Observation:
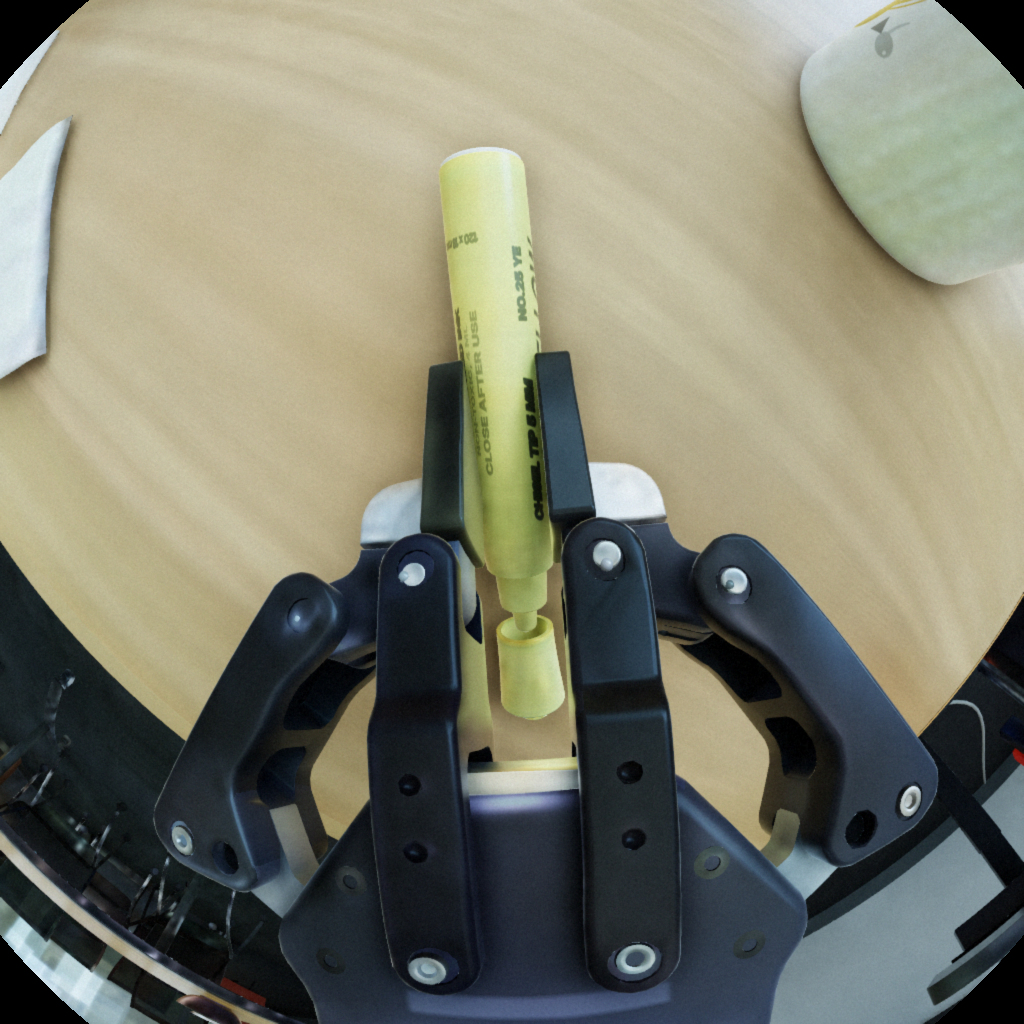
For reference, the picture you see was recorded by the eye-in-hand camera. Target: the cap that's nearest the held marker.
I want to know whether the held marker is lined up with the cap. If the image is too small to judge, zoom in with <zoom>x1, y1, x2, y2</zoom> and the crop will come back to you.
<zoom>440, 470, 630, 660</zoom>
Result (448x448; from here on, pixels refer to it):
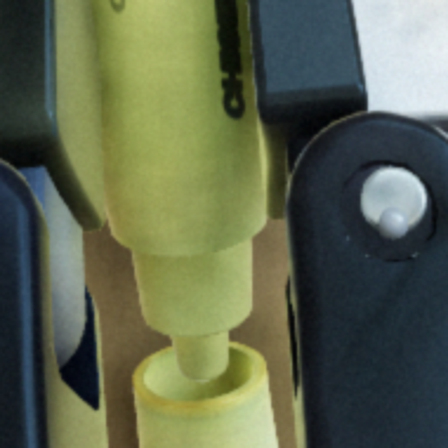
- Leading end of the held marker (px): [204, 382]
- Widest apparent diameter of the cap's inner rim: 110 px
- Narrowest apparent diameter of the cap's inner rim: 55 px
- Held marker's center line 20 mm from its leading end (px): [188, 213]
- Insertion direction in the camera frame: [0.12, 0.96, 0.27]
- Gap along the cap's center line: 2.6 mm
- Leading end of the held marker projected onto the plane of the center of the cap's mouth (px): [206, 402]
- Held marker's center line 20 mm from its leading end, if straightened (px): [183, 210]
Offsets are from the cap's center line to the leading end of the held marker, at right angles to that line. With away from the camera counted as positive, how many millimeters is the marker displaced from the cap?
-6.9 mm
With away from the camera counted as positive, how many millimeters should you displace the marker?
6.9 mm
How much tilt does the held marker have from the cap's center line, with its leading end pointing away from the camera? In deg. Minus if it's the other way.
3
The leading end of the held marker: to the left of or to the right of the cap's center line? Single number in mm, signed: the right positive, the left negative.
0.4
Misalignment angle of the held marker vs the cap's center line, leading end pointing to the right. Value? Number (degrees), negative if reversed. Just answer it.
-1
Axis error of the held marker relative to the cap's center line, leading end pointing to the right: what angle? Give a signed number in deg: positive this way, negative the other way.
-1
